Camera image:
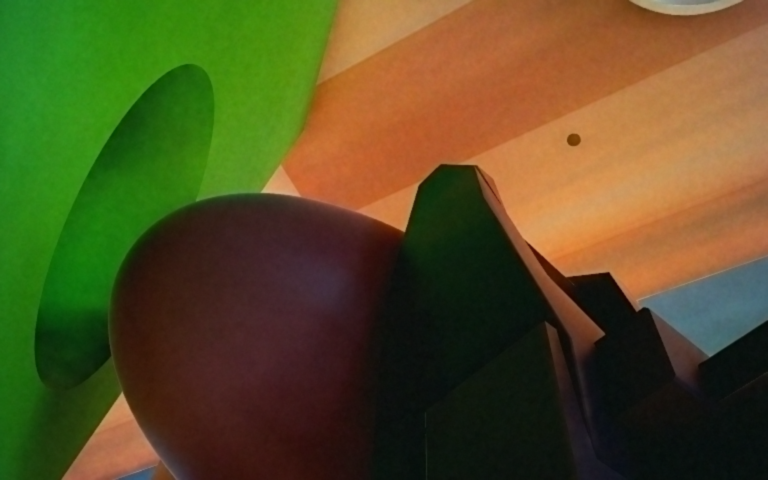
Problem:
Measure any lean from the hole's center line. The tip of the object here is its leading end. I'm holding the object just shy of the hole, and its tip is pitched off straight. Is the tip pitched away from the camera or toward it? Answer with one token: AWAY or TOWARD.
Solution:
TOWARD
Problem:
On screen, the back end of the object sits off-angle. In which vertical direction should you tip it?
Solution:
Up
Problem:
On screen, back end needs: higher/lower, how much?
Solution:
Higher, 12.4°
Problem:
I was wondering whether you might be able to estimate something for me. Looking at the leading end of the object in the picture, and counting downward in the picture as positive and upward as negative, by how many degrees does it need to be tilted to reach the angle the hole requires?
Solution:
+12.4°
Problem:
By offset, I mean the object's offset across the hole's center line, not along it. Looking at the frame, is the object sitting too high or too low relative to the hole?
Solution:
Too low
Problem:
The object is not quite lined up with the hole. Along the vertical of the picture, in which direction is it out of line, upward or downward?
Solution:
Downward
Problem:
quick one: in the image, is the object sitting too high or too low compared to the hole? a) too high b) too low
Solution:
b
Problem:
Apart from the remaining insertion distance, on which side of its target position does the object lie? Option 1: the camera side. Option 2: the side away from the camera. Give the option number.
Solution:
1
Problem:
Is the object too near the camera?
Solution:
Yes
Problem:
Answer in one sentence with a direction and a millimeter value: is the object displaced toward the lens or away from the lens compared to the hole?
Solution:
It is displaced 9 mm toward the lens.
